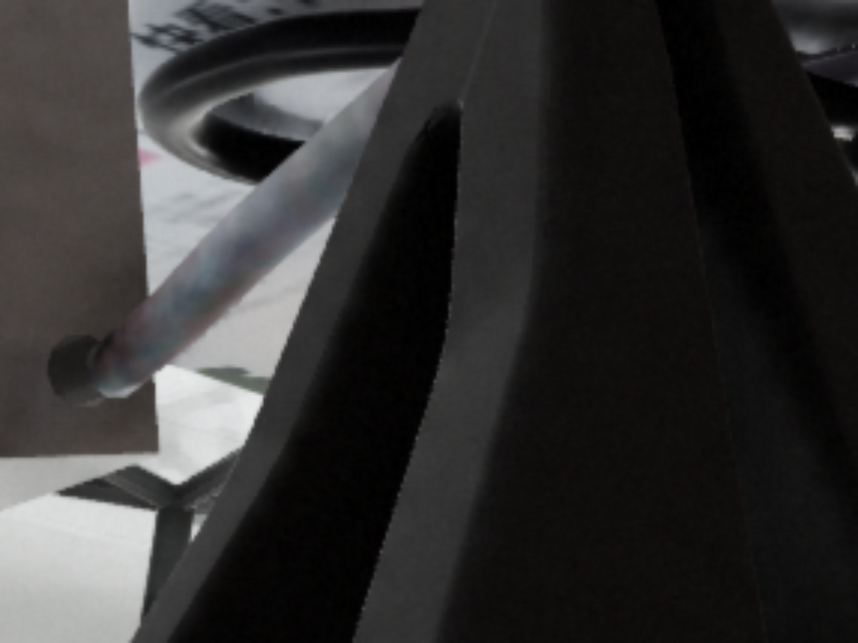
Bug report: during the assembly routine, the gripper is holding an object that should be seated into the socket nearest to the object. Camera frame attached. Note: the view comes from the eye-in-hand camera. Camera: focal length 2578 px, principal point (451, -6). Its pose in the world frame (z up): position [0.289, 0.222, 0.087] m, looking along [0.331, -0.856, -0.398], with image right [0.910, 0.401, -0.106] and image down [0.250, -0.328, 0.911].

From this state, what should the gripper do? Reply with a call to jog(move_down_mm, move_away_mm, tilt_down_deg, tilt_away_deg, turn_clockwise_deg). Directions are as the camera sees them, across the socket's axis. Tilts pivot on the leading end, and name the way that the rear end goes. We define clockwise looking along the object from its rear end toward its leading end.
jog(-0.9, 0.3, 9, 0, 0)
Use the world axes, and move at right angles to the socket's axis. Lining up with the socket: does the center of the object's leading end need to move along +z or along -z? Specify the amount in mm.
0.9 mm -z
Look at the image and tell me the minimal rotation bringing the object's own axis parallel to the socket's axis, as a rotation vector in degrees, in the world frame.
[7, -1, -5]
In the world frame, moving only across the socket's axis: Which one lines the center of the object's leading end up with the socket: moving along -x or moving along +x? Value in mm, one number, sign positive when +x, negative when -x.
-0.2
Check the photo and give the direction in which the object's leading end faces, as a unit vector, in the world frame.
[-0.03, -0.99, 0.13]
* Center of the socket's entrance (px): (82, 370)
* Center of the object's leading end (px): (113, 369)
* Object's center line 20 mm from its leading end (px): (207, 280)
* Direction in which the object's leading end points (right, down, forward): [-0.44, 0.43, 0.79]
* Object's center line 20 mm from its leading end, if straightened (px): (227, 320)
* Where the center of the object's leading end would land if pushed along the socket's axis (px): (82, 382)
